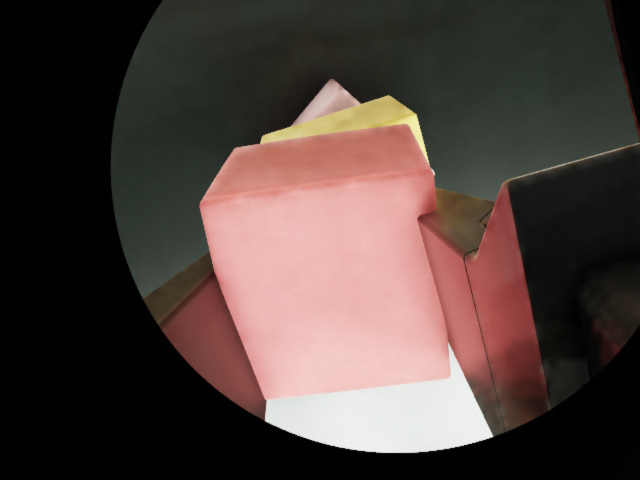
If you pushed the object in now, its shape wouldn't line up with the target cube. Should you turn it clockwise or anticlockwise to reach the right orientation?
Turn it anticlockwise.
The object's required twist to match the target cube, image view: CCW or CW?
CCW
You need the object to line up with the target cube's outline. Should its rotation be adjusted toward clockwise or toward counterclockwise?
It should be adjusted toward counterclockwise.
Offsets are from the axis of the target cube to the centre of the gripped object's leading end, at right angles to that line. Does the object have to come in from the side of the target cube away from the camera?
No
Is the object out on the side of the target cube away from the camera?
No
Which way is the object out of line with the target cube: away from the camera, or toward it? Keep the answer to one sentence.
It is out of line toward the camera.
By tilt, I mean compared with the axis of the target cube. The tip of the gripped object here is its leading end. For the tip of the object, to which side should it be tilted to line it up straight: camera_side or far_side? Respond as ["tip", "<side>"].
["tip", "far_side"]
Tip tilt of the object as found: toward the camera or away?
As found, the tip is tilted 2° toward the camera.
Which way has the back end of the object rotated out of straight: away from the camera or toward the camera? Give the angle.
Away from the camera, 2°
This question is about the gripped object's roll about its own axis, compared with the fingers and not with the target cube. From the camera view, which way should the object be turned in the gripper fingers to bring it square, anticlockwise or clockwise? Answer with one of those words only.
anticlockwise
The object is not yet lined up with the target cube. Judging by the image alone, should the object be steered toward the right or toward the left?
Toward the right
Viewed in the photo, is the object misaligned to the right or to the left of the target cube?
Left
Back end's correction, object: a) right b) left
a
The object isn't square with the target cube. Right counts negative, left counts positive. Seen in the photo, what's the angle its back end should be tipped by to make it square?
-5°
